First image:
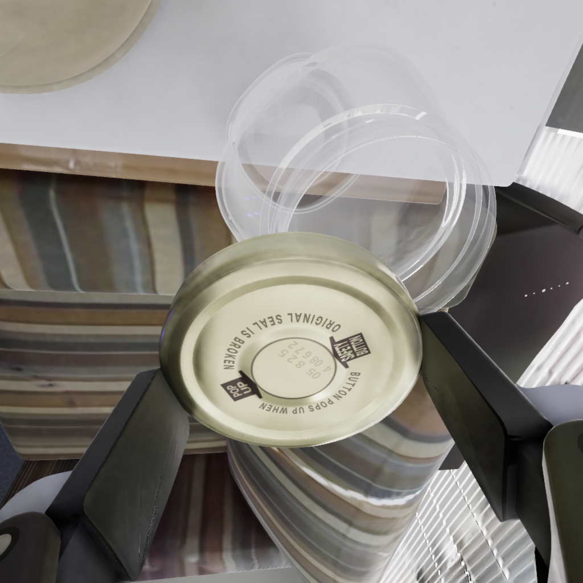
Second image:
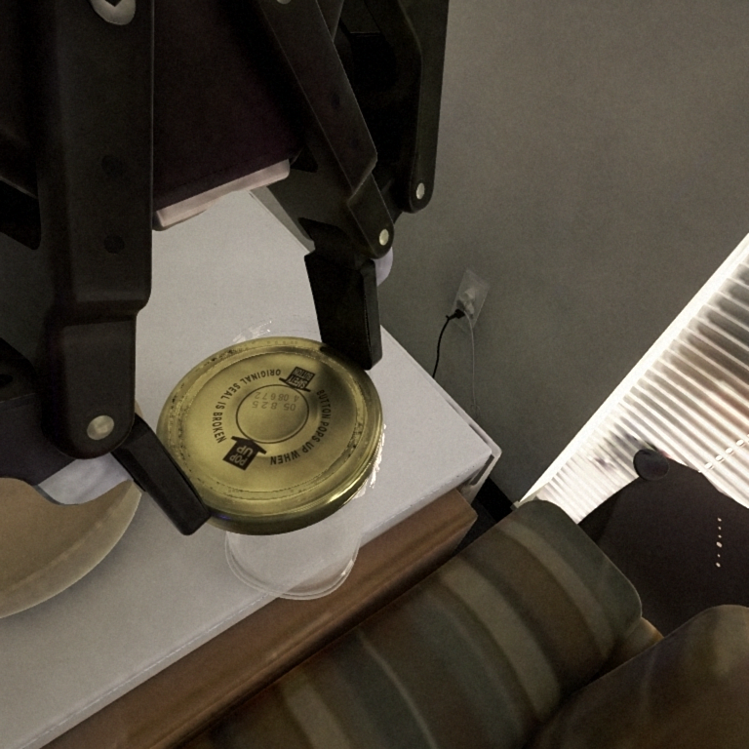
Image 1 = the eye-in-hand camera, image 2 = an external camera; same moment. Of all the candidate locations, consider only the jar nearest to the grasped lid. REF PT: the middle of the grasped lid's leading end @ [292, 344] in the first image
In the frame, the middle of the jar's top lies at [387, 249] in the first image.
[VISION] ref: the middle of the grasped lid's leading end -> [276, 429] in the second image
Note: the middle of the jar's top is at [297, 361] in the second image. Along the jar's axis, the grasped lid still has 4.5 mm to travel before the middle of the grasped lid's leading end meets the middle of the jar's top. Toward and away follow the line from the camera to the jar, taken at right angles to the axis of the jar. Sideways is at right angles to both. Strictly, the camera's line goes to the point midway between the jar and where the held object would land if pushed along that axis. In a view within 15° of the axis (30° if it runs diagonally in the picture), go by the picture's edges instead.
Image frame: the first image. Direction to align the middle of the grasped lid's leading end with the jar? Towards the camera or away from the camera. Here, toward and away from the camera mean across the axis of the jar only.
Towards

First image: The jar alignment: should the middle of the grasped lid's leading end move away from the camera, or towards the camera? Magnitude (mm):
Towards, 13.8 mm

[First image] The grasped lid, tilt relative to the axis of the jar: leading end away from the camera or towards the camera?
Away

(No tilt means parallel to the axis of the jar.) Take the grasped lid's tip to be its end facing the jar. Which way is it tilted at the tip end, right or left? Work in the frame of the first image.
right

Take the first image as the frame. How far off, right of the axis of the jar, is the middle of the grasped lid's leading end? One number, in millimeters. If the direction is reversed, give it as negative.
-32.6

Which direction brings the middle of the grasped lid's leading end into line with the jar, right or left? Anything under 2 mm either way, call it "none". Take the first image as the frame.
Right
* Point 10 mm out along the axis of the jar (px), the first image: [402, 268]
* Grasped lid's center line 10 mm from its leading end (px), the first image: [293, 371]
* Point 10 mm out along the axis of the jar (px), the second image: [297, 342]
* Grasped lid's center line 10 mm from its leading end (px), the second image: [272, 411]
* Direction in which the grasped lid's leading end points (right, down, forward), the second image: [-0.06, 0.65, 0.76]
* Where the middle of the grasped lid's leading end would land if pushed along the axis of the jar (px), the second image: [277, 437]
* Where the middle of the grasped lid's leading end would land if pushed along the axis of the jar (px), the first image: [290, 334]

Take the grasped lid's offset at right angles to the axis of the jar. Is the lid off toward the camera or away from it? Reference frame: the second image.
toward

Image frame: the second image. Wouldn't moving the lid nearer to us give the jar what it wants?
No
